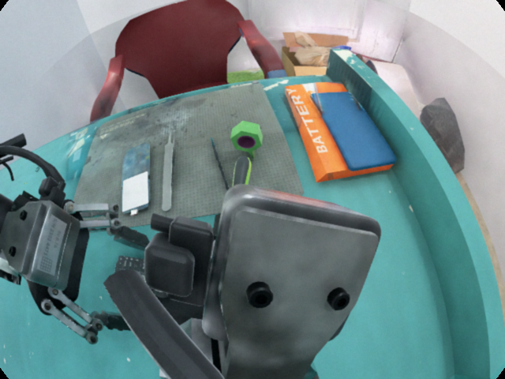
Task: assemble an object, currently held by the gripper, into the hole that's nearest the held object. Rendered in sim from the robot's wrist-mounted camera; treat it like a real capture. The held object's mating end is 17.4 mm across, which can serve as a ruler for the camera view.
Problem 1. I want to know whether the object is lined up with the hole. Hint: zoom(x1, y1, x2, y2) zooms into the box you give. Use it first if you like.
zoom(210, 90, 310, 190)
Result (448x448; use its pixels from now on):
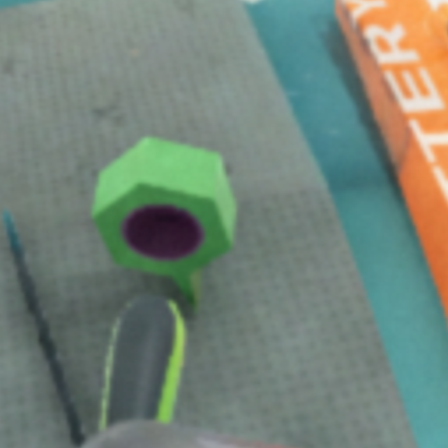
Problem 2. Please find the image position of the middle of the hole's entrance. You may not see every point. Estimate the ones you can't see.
[162, 233]
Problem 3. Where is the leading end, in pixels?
[153, 306]
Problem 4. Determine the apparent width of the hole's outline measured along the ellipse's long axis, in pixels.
76 px
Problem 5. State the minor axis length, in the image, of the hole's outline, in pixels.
51 px
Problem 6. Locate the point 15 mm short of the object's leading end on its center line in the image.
[146, 355]
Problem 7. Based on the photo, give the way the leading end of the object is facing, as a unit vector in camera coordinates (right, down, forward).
[0.09, -0.86, 0.50]
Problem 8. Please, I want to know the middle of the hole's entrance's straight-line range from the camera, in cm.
25.5 cm
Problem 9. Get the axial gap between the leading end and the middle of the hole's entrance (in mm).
25.5 mm
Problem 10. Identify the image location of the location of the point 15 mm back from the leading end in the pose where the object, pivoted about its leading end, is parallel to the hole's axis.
[147, 355]
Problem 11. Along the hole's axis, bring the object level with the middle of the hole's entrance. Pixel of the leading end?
[163, 232]
